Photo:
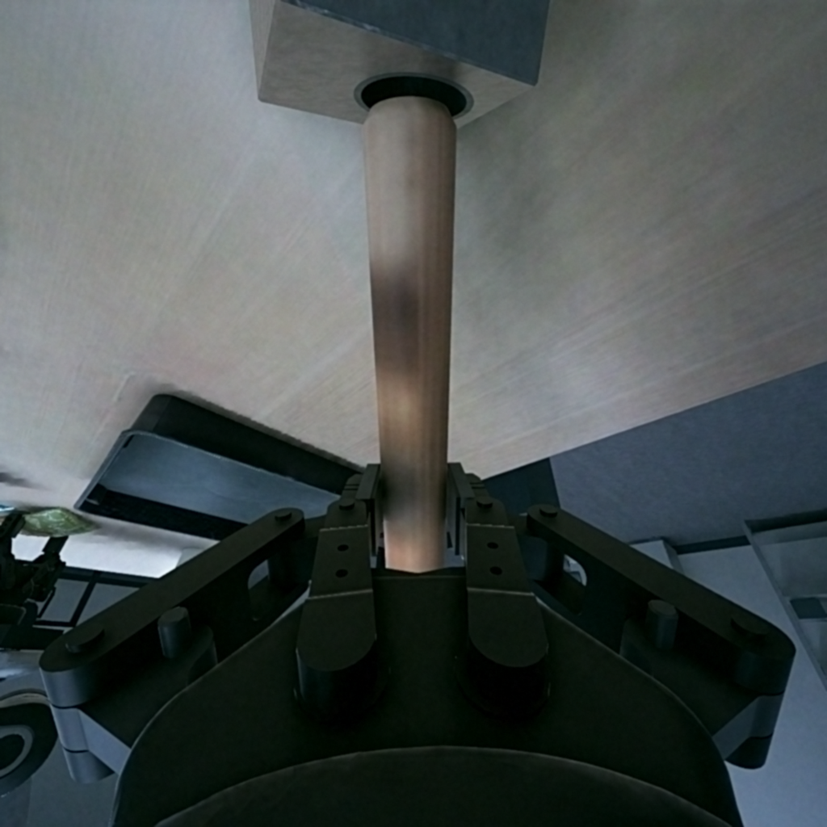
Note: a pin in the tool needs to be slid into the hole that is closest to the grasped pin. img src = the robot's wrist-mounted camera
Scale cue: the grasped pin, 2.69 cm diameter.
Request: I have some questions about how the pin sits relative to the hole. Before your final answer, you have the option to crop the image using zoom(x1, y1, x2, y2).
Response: zoom(190, 0, 650, 460)
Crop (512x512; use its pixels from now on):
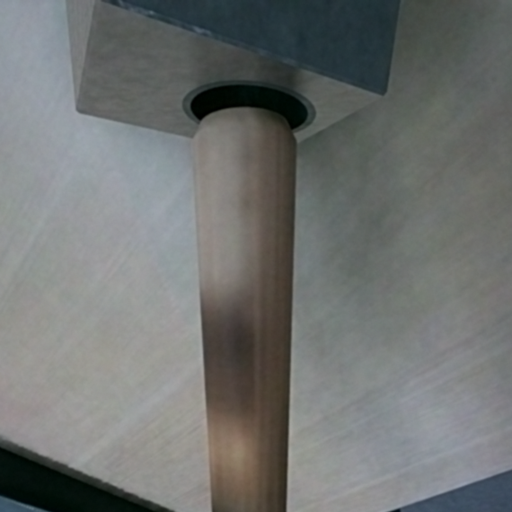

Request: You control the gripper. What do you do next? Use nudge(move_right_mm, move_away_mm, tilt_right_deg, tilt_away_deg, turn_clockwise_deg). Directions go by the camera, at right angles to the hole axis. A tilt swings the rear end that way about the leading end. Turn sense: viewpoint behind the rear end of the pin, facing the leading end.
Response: nudge(1.2, -2.9, -4, 0, 0)
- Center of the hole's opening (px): (249, 113)
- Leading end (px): (243, 126)
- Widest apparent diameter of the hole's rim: 118 px
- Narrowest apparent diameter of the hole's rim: 50 px
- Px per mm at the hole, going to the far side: 1.7
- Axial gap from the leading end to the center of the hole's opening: 1.7 mm
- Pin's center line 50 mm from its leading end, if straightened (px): (235, 333)
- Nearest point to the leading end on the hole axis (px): (248, 122)
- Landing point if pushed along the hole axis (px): (244, 117)
